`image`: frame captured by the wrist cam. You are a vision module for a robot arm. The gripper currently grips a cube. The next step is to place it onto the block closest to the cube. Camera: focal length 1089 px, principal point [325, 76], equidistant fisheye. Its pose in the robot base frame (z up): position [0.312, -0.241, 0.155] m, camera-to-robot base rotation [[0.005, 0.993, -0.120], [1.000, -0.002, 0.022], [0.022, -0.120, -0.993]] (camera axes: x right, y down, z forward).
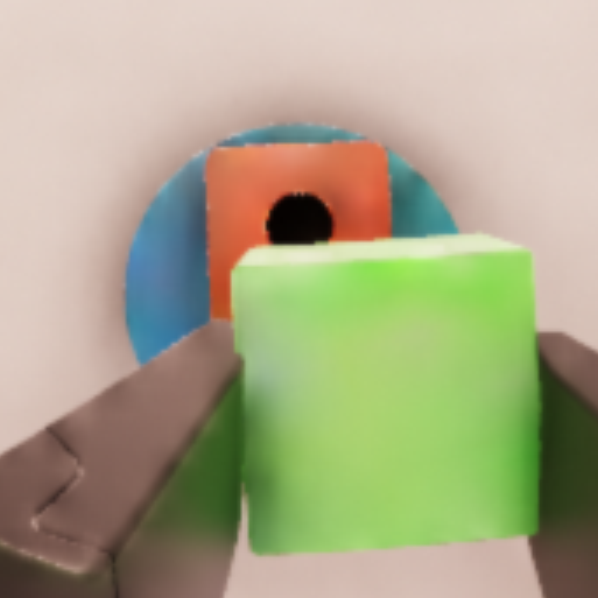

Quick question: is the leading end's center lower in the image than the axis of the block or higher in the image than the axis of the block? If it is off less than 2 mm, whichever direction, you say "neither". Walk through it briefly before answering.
Leading end at [373, 358], block at [301, 298]
Gap along the axis ≈ 29.8 mm
Pushed straight on, it lands at [359, 329]
Its miss has a component of 31.2 px toward the bottom of the picture
Scale that way ≈ 7.05 px/mm
Offset = 31.2 / 7.05 = 4.4 mm
So: Lower

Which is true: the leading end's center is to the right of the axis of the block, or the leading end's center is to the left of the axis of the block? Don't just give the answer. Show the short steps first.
Leading end at [373, 358], block at [301, 298]
Gap along the axis ≈ 29.8 mm
Pushed straight on, it lands at [359, 329]
Its miss has a component of 58.0 px to the right
Scale that way ≈ 7.14 px/mm
Offset = 58.0 / 7.14 = 8.1 mm
So: Right

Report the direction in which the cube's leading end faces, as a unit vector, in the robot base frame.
[-0.03, 0.01, -1.00]

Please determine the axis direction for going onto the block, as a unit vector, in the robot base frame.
[0.00, 0.00, -1.00]

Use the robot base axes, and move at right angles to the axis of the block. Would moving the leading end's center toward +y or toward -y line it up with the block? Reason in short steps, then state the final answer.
Move to the right ≈ -8.1 mm, along [0.01, 1.00, 0.00]
Move toward the bottom of the picture ≈ -4.4 mm, along [1.00, -0.01, 0.00]
y: -8.1 × 1.0 + -4.4 × -0.01 = -8.1 mm
So: -y

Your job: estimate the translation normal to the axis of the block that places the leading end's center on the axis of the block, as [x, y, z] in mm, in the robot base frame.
[-4.5, -8.1, 0.0]

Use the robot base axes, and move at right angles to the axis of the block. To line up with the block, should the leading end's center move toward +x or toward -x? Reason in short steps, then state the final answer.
Move to the right ≈ -8.1 mm, along [0.01, 1.00, 0.00]
Move toward the bottom of the picture ≈ -4.4 mm, along [1.00, -0.01, 0.00]
x: -8.1 × 0.01 + -4.4 × 1.0 = -4.5 mm
So: -x
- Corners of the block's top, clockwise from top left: [202, 146], [388, 139], [400, 446], [216, 453]
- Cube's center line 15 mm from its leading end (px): [382, 383]
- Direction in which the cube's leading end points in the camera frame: [-0.01, 0.09, 1.00]
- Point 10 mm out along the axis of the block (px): [301, 305]
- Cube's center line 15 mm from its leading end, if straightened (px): [383, 379]
